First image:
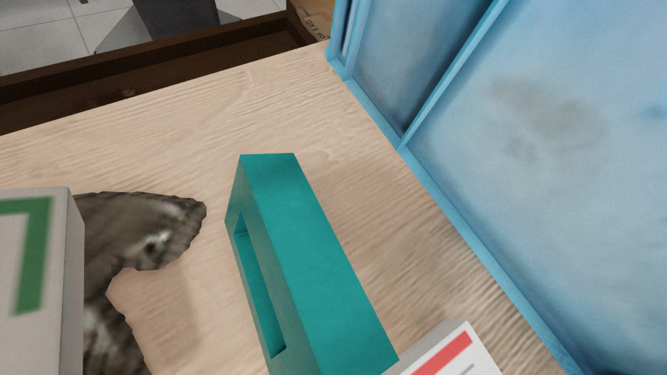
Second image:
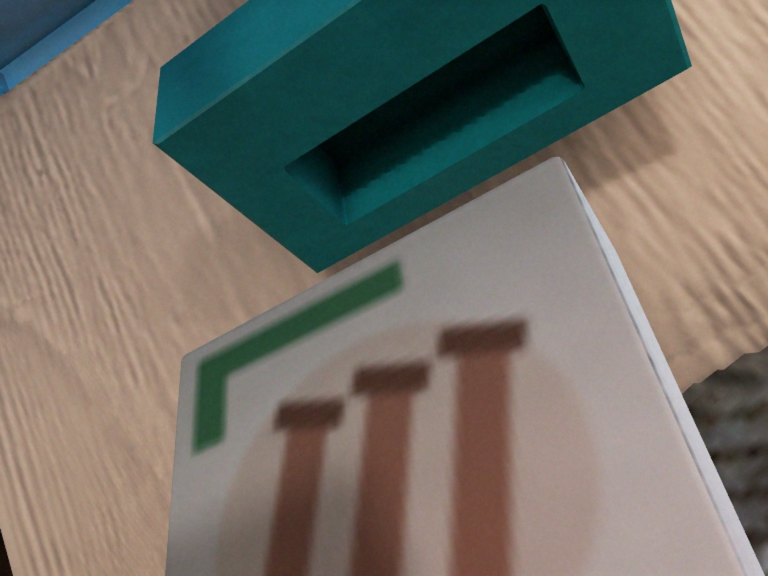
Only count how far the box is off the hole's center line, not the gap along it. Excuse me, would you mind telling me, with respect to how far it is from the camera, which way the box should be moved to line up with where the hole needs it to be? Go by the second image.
Farther from the camera

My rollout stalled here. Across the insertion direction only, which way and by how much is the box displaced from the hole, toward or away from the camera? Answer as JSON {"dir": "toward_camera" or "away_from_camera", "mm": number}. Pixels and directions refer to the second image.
{"dir": "toward_camera", "mm": 18}

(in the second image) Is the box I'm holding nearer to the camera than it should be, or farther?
It's nearer than it should be.

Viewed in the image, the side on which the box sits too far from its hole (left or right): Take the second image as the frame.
Left

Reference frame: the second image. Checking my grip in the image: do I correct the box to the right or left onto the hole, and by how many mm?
Right, 15 mm

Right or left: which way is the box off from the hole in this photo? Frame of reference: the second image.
It's off to the left.
